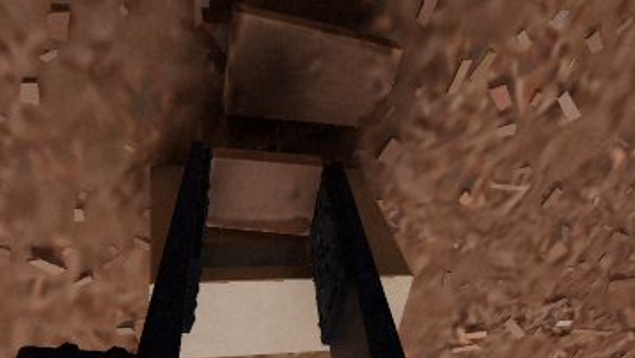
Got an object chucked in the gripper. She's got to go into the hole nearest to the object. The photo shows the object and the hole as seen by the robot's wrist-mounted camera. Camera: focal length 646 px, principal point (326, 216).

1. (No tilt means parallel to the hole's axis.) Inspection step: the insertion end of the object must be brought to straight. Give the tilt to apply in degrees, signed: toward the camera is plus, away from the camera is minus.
-9°
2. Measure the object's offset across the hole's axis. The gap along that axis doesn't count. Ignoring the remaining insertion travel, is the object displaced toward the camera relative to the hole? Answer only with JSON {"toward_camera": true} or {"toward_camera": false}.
{"toward_camera": false}
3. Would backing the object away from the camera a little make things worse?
Yes
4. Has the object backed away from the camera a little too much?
Yes
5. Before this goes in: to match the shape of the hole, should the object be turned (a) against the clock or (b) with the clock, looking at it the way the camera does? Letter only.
a
